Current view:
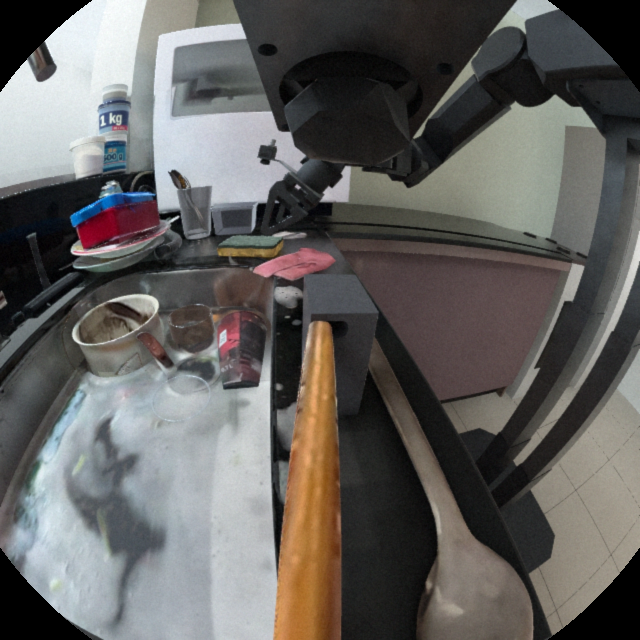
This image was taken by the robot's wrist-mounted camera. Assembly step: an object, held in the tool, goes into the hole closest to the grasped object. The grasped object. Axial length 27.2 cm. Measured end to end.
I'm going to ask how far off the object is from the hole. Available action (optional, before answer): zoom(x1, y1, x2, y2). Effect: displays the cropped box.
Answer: zoom(280, 290, 400, 410)
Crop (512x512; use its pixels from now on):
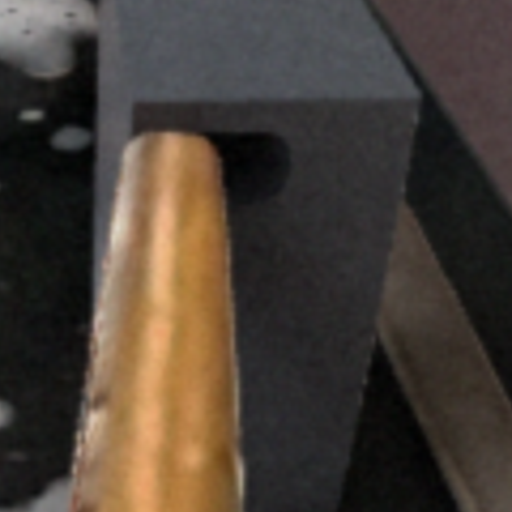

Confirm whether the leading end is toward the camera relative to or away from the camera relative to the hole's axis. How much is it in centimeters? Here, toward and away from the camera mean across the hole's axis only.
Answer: Toward, 0.4 cm

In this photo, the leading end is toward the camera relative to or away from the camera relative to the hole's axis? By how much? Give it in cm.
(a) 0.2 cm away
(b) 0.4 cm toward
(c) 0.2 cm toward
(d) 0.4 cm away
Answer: b
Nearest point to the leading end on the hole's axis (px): [231, 175]
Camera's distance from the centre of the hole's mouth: 13.5 cm

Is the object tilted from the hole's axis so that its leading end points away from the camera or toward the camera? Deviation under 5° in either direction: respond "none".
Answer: none

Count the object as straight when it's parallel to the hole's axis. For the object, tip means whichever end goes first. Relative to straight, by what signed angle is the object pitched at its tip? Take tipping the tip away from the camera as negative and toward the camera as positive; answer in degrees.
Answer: +3°

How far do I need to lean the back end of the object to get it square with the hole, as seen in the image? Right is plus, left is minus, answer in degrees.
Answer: 9°

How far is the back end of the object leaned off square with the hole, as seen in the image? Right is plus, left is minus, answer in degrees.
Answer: -9°
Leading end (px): [170, 160]
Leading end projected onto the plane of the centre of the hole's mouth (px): [169, 154]
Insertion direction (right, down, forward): [-0.11, -0.51, 0.86]
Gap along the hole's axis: 0.1 cm
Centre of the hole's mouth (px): [229, 169]
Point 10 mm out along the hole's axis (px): [243, 218]

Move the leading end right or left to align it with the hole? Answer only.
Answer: Right
